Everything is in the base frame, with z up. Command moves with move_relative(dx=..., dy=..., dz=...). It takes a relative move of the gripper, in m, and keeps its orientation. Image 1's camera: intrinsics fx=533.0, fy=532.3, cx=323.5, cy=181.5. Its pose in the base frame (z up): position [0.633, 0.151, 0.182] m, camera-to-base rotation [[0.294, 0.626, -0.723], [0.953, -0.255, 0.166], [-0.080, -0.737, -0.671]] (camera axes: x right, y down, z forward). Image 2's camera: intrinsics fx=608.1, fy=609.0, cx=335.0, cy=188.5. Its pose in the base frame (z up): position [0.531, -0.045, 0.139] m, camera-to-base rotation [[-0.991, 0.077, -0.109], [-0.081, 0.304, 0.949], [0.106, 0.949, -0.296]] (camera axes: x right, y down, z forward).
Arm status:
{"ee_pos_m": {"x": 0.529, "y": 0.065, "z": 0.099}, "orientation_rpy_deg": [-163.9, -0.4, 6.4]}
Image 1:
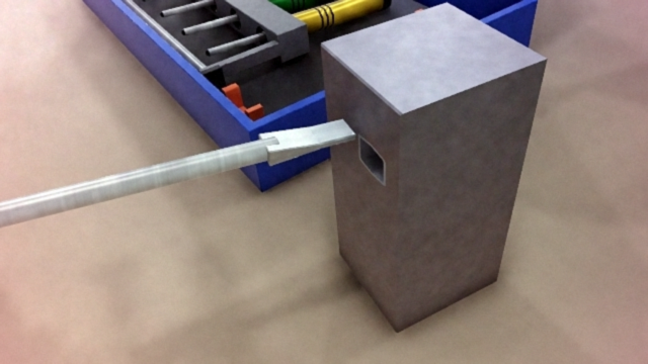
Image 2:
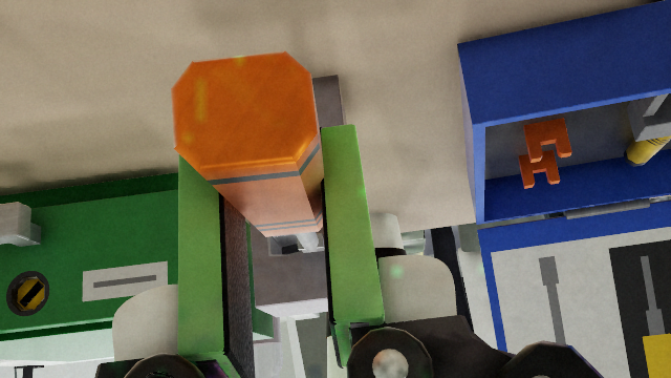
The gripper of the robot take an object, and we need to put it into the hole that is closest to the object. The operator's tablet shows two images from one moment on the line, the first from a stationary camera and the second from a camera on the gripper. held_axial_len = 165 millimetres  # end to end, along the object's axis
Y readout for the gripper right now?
0.065 m
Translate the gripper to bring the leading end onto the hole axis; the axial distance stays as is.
move_relative(dx=0.011, dy=0.002, dz=-0.004)
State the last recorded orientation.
[-163.9, -0.4, 6.4]
